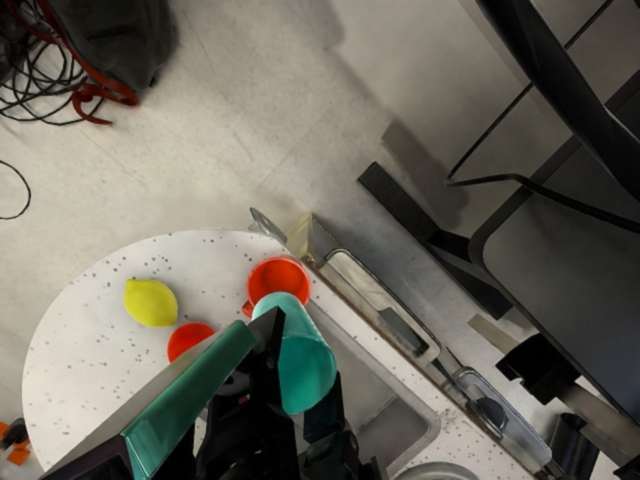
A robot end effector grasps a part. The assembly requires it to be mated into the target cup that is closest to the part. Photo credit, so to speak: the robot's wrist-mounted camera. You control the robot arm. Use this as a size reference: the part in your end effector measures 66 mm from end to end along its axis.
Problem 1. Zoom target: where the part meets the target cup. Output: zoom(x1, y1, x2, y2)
zoom(200, 210, 410, 420)
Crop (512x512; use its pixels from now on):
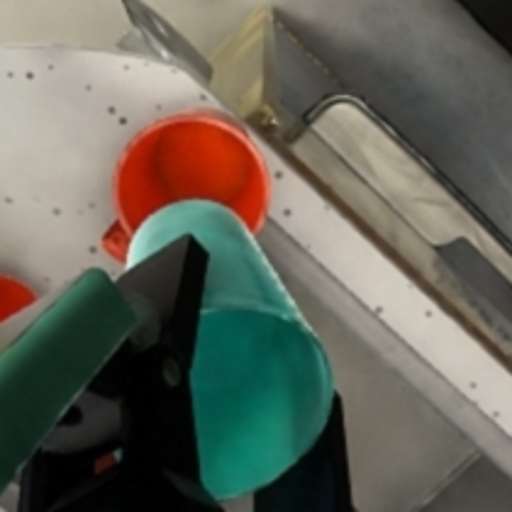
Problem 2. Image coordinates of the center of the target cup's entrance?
(191, 192)
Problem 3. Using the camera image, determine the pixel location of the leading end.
(191, 255)
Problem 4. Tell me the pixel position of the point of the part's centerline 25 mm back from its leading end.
(201, 301)
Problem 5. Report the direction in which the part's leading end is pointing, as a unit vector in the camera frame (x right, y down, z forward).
[-0.24, -0.25, 0.94]
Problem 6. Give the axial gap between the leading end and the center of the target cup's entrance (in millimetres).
55
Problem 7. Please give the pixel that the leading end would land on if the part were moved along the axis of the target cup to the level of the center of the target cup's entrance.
(206, 191)
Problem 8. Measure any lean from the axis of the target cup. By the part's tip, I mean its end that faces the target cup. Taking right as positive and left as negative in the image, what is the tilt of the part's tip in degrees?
-13°
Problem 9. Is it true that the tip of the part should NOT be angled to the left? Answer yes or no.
yes
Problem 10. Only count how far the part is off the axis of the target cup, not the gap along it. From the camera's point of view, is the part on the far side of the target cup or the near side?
The near side
